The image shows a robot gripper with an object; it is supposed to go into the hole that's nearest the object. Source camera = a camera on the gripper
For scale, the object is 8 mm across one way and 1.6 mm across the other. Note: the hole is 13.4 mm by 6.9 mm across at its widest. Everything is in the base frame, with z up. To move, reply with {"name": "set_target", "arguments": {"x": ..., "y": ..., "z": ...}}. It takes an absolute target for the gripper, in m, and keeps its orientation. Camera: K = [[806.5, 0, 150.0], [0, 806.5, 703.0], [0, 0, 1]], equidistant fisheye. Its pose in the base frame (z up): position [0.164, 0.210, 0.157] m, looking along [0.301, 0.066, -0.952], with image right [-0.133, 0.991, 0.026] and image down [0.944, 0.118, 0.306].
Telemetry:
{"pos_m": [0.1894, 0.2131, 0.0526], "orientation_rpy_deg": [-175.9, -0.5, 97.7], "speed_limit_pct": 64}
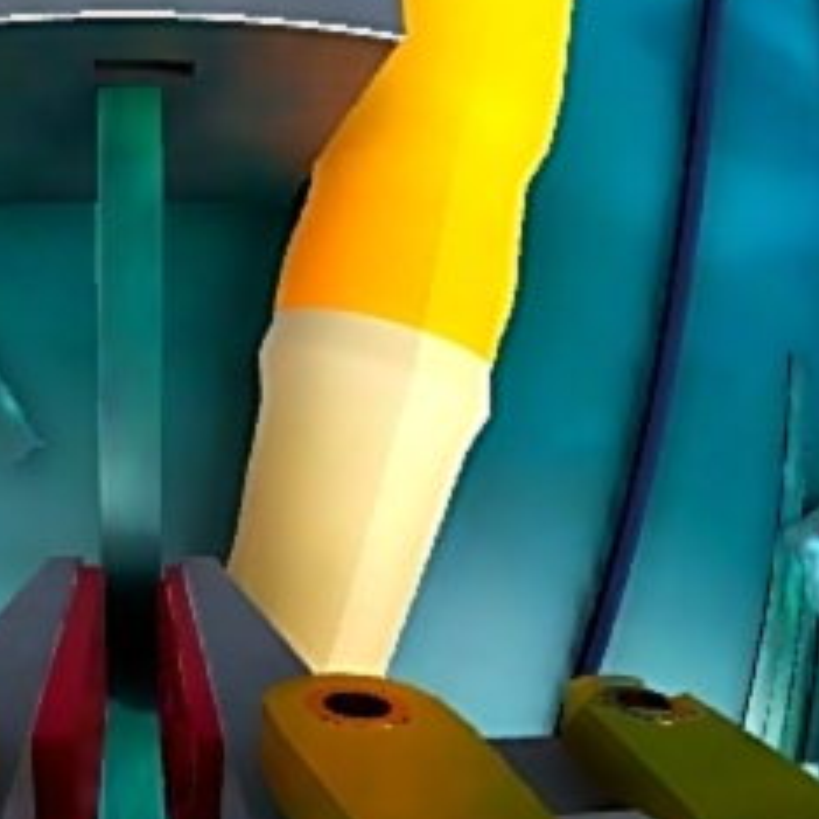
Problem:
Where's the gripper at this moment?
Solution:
[0.1894, 0.2131, 0.0526]
